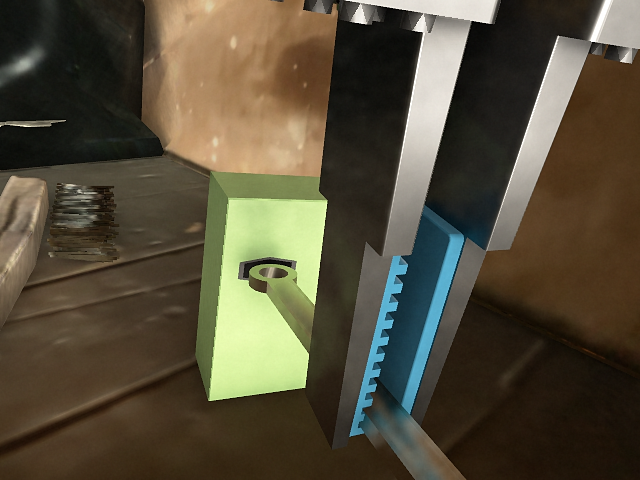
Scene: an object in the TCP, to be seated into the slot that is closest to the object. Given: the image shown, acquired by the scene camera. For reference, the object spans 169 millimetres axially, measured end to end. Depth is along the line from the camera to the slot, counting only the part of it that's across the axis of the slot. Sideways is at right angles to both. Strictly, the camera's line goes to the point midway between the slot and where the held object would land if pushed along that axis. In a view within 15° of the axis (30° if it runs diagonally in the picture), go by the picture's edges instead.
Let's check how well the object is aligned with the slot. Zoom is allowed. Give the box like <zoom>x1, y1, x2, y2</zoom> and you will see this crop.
<zoom>200, 200, 380, 380</zoom>
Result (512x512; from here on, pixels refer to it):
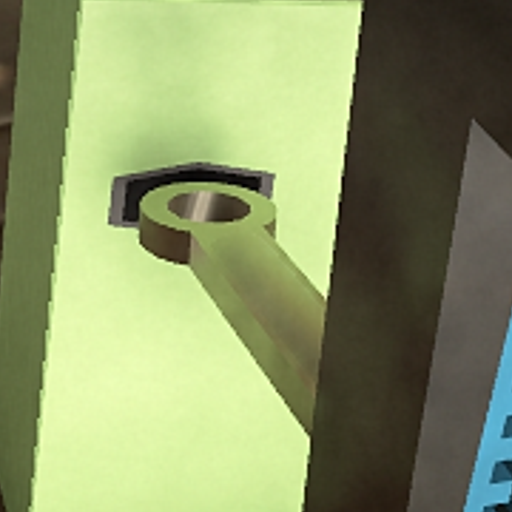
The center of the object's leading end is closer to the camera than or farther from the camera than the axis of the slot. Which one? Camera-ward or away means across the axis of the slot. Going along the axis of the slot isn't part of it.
closer
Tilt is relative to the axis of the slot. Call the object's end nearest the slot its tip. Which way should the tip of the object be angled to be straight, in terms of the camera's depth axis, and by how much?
Toward the camera, 5°
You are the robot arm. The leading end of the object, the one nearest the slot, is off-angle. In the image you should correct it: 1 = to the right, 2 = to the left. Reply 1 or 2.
1
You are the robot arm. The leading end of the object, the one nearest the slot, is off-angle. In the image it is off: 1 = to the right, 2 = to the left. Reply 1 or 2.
2
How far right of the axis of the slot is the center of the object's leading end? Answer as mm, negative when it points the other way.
-0.5
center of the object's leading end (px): (188, 198)
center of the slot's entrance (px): (193, 198)
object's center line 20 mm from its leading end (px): (238, 261)
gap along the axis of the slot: 10.3 mm
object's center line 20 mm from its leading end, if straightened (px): (237, 276)
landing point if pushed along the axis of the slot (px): (166, 163)
